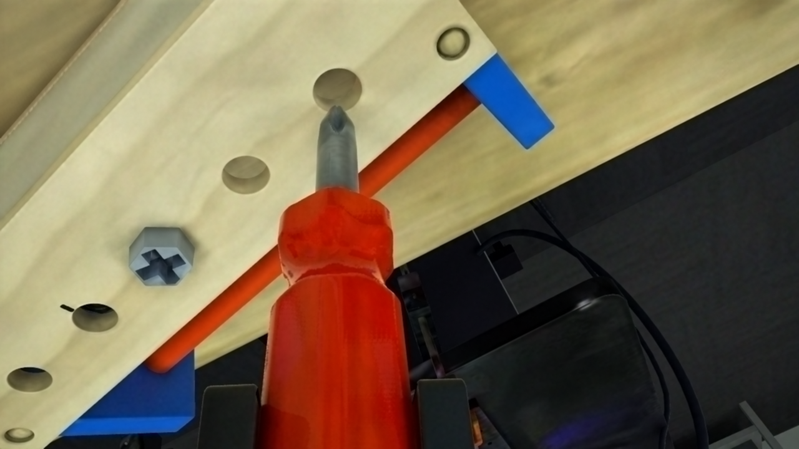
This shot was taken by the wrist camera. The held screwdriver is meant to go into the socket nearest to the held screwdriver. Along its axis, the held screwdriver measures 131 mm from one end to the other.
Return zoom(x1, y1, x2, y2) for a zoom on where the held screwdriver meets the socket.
zoom(240, 20, 410, 190)
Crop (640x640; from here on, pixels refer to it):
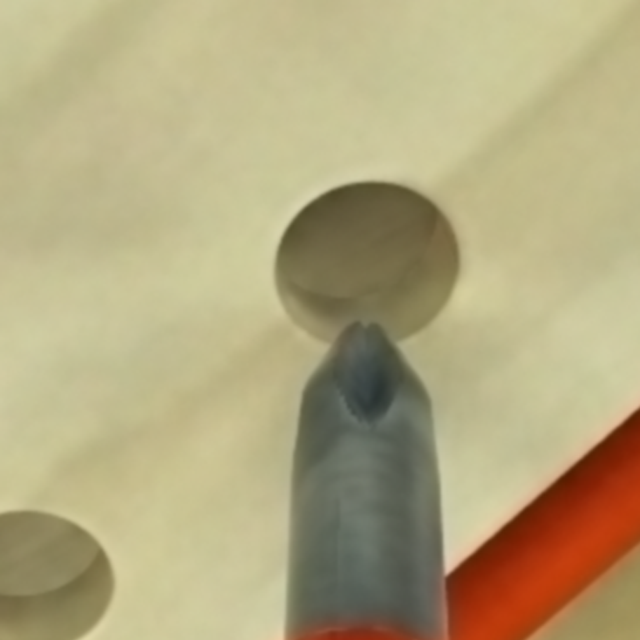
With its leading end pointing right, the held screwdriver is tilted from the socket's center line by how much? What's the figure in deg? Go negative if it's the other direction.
9
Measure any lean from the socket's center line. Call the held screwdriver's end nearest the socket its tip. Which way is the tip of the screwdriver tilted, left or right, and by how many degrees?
Right, 9 degrees
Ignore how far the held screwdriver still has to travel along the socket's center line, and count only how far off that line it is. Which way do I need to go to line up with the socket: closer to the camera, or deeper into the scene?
Deeper into the scene.
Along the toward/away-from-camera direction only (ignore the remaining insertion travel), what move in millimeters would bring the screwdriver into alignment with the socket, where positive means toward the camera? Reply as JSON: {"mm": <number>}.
{"mm": -2}
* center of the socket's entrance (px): (367, 269)
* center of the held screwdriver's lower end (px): (364, 343)
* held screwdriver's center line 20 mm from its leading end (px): (365, 488)
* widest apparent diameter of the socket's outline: 183 px
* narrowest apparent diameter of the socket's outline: 164 px
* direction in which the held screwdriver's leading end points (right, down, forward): [-0.08, -0.64, 0.76]
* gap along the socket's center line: 14 mm
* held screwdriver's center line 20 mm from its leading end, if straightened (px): (412, 484)
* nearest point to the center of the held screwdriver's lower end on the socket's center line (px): (397, 351)
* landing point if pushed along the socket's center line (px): (336, 261)
